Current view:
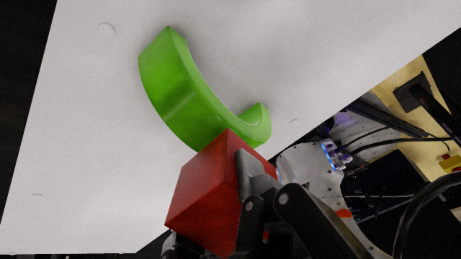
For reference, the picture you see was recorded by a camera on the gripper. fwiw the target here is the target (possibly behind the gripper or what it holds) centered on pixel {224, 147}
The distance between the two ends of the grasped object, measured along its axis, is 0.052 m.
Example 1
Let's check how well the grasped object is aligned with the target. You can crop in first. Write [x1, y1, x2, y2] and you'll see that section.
[180, 59, 380, 259]
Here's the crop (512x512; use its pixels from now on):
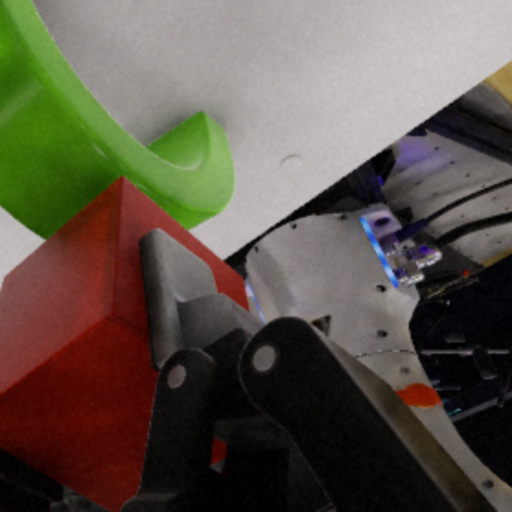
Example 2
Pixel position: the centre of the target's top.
[113, 226]
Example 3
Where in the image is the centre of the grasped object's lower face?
[123, 276]
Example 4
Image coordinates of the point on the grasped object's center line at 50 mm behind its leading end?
[118, 423]
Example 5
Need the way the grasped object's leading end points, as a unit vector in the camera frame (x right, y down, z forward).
[0.02, -0.53, 0.85]
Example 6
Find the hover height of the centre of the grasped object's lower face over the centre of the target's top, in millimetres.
20 mm
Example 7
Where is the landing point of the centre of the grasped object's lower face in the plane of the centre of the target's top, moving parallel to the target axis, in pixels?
[113, 222]
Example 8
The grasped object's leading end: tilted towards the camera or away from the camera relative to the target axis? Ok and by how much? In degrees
Away, 21°
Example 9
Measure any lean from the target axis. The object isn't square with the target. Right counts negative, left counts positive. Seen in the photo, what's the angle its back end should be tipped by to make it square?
-8°
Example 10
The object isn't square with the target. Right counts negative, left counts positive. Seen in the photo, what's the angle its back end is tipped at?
8°
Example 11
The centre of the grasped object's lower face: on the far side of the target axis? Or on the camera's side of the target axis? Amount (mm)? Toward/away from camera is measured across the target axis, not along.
Camera's side, 2 mm
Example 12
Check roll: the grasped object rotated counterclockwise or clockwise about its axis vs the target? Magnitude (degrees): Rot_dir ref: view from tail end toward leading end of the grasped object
Counterclockwise, 4°
